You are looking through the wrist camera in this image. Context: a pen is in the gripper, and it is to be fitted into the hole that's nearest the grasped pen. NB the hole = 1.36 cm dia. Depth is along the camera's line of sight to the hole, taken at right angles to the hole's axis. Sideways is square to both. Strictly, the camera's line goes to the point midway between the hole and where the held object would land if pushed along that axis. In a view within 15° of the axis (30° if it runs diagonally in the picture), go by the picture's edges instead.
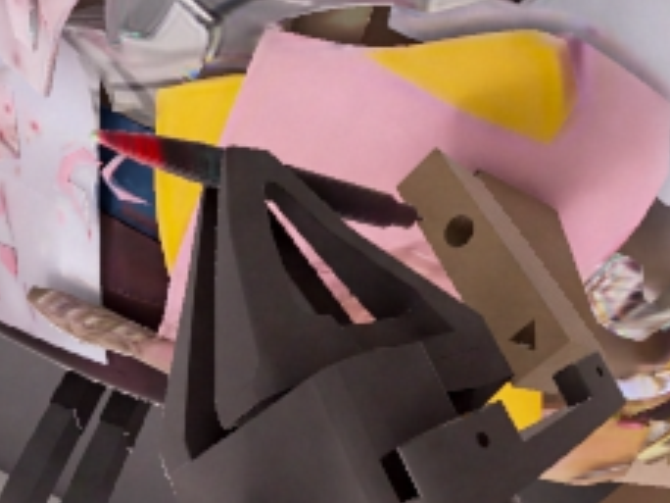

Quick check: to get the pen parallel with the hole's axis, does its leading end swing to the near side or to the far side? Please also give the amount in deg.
far side, 3°
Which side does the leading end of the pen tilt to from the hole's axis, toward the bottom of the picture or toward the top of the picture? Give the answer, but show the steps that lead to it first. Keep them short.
Leading end at (422, 220)
50 mm back along its center line: (307, 190)
If it were straight, that would be at (322, 166)
The difference has a component of 29.4 px toward the bottom of the picture
At about 3.35 px/mm, that's 29.4 / 3.35 = 8.8 mm
Its back end leans asin(8.8 / 50) = 10° that way, so its leading end points toward the top of the picture
Final answer: up
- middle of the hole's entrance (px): (458, 231)
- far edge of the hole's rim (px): (447, 224)
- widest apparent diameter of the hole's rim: 35 px
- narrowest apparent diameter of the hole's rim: 27 px
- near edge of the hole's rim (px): (471, 237)
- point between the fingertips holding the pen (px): (235, 165)
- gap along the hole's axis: 22.3 mm
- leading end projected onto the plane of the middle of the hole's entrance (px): (456, 238)
